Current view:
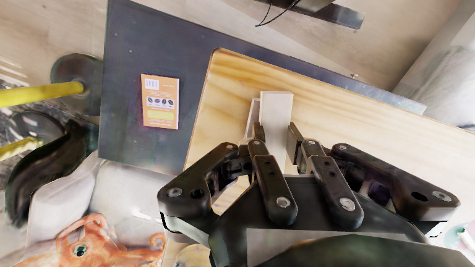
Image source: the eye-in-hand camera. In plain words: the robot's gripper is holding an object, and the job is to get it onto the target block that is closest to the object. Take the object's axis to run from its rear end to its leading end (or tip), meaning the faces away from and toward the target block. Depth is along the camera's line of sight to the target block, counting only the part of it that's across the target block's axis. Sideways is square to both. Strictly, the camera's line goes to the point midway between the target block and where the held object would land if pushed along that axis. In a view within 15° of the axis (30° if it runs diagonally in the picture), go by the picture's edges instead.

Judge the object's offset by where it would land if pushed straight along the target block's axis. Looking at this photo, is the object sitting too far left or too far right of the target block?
It's sitting too far right.

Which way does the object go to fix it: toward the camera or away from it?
Away from the camera, 4 mm.

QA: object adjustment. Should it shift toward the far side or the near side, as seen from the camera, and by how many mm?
Far side, 4 mm

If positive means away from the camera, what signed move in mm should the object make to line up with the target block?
+4 mm

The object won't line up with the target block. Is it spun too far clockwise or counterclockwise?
It's spun 9° too far counterclockwise.

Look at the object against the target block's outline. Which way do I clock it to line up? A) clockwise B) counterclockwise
A

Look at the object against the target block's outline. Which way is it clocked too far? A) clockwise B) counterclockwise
B
